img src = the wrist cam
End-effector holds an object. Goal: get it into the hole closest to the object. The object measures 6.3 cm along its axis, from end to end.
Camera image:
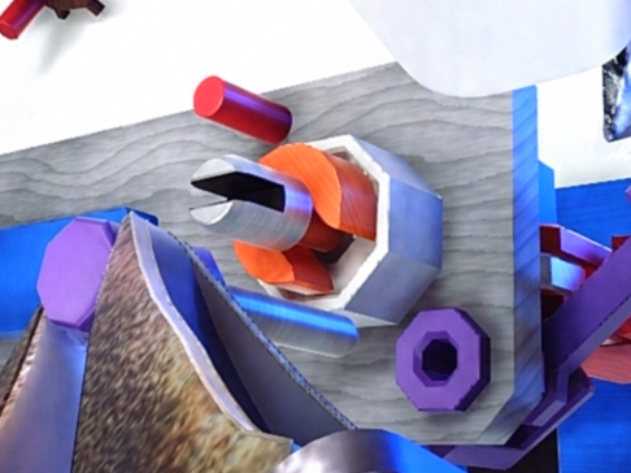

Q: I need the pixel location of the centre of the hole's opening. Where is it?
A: [435, 358]

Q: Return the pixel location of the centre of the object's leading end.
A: [349, 338]

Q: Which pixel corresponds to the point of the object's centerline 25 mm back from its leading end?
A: [258, 316]

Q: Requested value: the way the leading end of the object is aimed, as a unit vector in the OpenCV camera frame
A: [0.56, 0.29, 0.78]

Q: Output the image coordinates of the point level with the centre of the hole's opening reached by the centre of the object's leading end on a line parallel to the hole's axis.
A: [425, 356]

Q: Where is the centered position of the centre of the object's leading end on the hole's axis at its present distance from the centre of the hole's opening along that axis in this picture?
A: [360, 341]

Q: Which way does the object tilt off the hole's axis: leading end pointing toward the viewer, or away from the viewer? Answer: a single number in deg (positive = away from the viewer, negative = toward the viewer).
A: 3.8

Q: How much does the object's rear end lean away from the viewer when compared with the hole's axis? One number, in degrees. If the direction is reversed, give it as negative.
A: -3.8

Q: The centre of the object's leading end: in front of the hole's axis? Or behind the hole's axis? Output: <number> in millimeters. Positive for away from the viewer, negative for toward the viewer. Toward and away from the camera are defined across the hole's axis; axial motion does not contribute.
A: 2.3
